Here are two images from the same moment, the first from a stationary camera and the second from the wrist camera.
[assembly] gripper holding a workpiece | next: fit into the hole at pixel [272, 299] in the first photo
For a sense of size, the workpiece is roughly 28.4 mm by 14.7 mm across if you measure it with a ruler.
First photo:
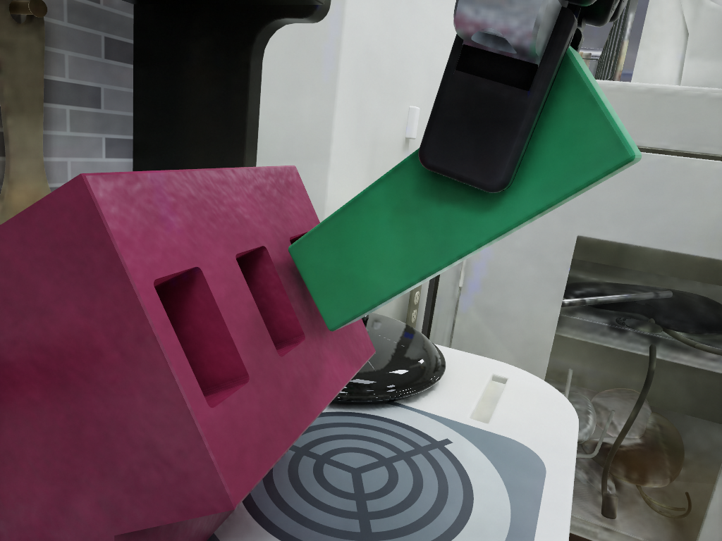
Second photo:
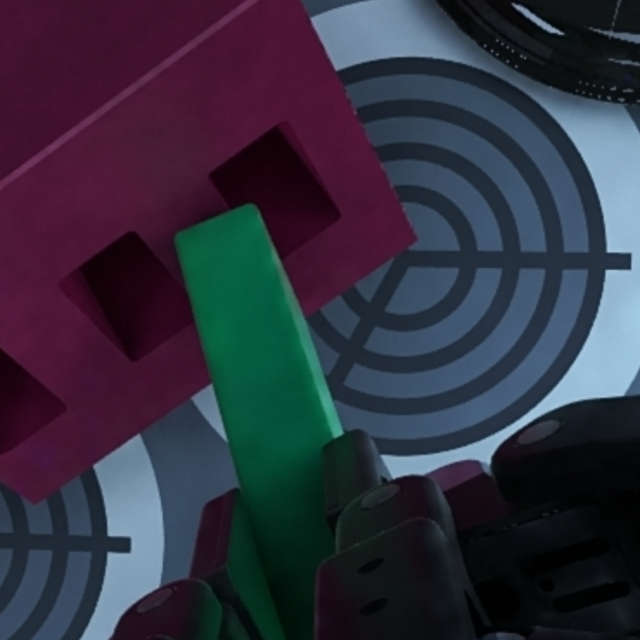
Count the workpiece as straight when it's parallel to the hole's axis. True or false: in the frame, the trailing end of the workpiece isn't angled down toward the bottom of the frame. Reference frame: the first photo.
True
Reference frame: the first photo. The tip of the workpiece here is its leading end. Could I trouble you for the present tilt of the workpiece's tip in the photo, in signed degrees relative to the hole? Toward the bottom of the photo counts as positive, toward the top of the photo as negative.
+9°
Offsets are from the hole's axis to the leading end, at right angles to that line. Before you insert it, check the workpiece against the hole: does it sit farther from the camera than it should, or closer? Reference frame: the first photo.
Farther
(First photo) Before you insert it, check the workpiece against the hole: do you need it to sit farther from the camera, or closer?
Closer
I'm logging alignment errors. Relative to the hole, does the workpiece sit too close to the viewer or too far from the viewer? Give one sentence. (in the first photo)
It sits too far from the viewer.
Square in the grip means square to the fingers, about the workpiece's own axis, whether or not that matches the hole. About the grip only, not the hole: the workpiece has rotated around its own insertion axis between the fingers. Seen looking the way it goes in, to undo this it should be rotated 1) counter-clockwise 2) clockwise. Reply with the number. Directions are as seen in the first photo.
1
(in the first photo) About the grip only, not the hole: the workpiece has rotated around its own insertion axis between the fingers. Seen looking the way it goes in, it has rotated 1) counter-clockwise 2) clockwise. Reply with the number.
2
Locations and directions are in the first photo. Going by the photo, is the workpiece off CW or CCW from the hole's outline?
It's off 7° CW.
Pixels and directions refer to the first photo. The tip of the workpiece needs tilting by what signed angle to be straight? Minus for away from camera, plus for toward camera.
+11°
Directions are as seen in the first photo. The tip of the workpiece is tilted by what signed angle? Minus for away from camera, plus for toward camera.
-11°
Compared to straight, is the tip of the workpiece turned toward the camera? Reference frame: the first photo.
No
